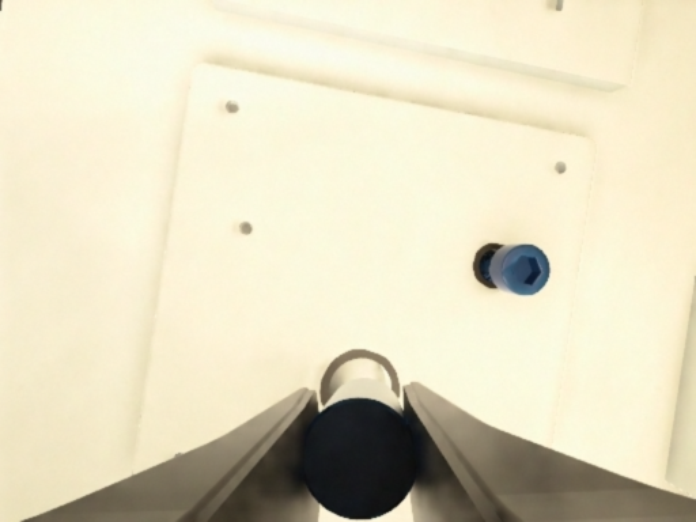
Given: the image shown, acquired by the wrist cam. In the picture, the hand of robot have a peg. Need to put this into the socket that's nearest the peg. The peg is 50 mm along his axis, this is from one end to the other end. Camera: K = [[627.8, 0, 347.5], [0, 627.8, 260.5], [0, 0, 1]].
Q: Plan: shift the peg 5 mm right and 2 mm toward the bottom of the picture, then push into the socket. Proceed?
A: Not yet. Swing the peg's back end 12 degrees right and 9 degrees toward the bottom of the picture, pivoting on its leading end. Then make that move, and slide it straight in.
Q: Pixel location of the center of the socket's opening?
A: [360, 390]
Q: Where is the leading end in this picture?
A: [364, 415]
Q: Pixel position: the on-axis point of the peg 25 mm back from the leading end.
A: [362, 432]
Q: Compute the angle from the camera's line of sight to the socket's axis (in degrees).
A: 17
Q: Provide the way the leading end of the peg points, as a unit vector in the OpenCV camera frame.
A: [0.04, 0.13, 0.99]
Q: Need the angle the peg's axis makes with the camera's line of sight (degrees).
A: 6
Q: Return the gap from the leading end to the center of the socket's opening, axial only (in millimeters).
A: 32
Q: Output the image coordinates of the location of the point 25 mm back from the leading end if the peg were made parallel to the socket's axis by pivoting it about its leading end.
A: [392, 454]
